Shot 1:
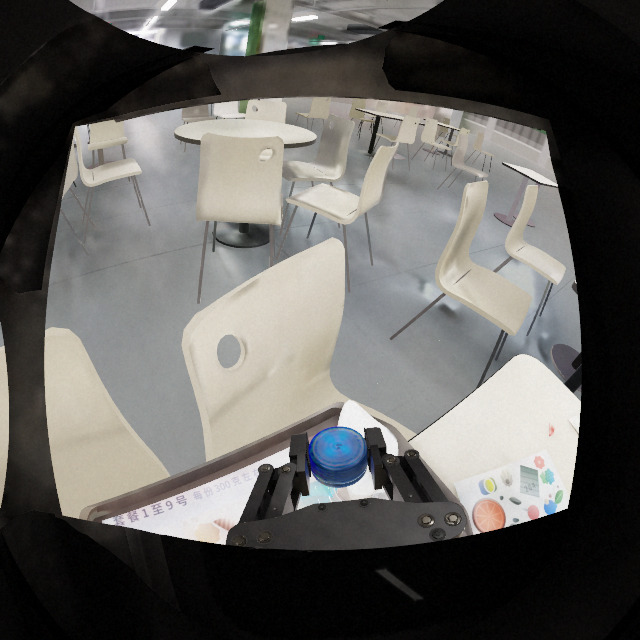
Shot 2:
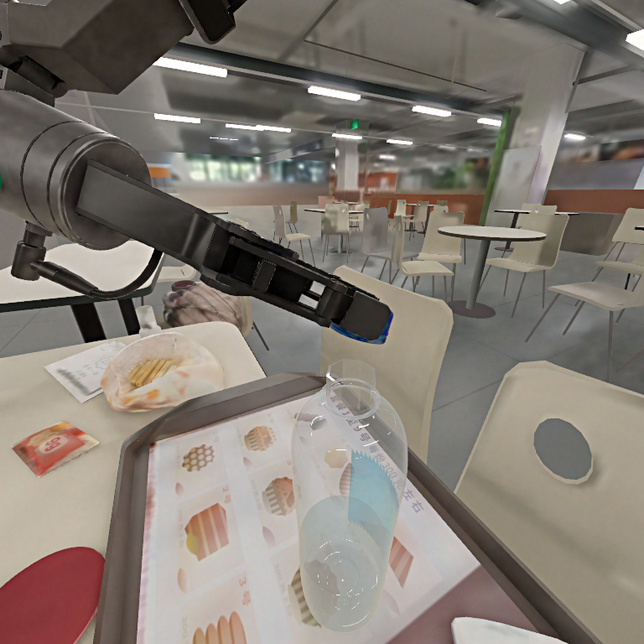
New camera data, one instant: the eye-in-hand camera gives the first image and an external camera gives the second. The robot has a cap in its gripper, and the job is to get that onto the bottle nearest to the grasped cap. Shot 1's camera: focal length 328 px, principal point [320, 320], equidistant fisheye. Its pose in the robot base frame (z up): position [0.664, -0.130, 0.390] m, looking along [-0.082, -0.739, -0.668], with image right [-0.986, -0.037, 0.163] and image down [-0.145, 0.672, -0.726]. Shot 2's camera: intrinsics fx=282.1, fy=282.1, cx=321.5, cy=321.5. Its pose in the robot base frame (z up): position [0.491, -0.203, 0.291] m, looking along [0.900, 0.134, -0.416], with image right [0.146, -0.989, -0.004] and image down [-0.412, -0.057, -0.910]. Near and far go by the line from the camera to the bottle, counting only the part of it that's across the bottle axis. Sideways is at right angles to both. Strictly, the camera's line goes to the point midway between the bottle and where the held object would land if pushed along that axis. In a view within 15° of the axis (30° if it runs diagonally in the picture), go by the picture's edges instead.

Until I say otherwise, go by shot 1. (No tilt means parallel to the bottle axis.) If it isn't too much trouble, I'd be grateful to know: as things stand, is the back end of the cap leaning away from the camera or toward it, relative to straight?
Away

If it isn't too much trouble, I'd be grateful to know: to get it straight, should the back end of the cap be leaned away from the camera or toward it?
Toward

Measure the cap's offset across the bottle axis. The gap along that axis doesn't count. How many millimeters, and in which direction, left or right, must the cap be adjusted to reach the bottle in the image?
15.1 mm, right

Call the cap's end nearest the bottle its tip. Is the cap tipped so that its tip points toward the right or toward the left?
Its tip points toward the right.

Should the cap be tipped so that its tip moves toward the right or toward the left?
Its tip should move toward the left.
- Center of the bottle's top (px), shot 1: [361, 477]
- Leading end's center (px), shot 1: [338, 465]
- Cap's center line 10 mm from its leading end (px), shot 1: [338, 454]
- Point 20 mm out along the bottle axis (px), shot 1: [371, 465]
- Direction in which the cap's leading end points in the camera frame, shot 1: [0.08, 0.88, 0.47]
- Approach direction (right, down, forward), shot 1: [-0.16, 0.73, 0.67]
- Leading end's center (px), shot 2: [356, 333]
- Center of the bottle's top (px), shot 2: [351, 372]
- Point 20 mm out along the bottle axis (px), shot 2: [353, 337]
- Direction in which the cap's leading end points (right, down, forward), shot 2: [-0.27, 0.94, 0.20]
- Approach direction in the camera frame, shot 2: [0.00, 0.91, 0.42]
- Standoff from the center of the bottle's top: 13.8 mm
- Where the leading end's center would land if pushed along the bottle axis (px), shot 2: [355, 355]
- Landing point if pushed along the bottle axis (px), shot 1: [334, 473]
